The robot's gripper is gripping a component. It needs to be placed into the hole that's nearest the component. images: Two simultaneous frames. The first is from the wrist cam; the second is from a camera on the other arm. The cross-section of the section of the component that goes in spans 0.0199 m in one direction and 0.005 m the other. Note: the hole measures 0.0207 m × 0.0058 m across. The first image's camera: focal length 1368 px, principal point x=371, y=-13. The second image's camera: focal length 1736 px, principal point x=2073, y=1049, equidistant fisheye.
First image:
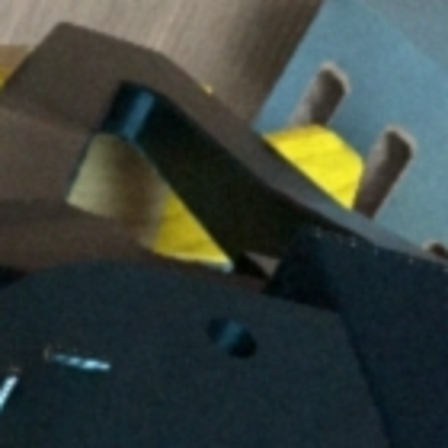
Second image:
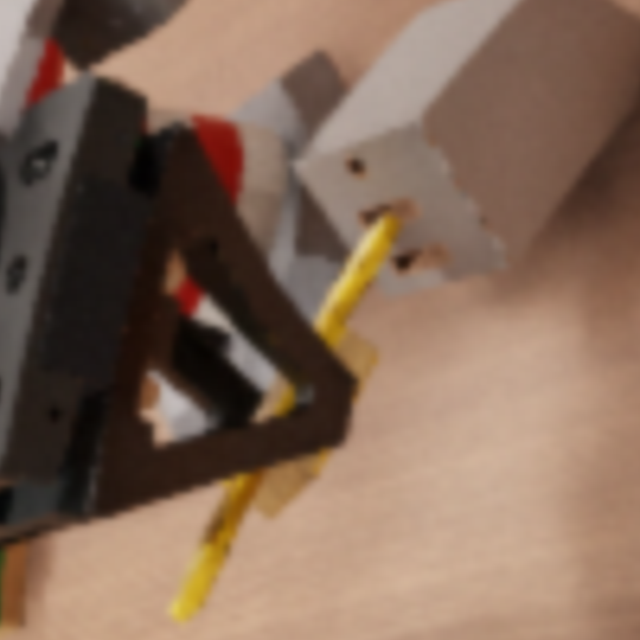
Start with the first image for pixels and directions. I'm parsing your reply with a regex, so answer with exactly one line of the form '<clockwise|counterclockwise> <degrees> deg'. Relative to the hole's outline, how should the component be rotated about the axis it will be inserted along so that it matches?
clockwise 17.6 deg

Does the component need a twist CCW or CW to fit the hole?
It needs a 17.6° twist CW.

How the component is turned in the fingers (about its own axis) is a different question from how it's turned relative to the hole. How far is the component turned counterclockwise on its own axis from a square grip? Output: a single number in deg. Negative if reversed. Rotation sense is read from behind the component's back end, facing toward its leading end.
18.2

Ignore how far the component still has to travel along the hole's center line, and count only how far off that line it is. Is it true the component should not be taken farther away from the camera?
Yes

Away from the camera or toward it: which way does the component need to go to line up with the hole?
toward

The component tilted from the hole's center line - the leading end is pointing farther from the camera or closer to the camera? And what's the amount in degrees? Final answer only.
Closer, 4.3 deg

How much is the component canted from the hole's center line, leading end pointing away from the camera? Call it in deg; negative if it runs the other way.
-4.3
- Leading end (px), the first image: x=344, y=196
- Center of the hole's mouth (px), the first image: x=366, y=196
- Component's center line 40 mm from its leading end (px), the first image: x=123, y=205
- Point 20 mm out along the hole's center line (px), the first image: x=276, y=202
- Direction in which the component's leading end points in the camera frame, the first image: [0.65, 0.09, 0.76]
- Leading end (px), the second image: x=387, y=227
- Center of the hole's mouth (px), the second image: x=388, y=214
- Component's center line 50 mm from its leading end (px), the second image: x=279, y=415
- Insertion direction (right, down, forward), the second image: [0.05, -0.91, 0.40]
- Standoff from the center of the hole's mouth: 2.8 mm
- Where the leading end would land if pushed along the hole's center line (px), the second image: x=393, y=218
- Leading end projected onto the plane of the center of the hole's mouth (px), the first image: x=356, y=195
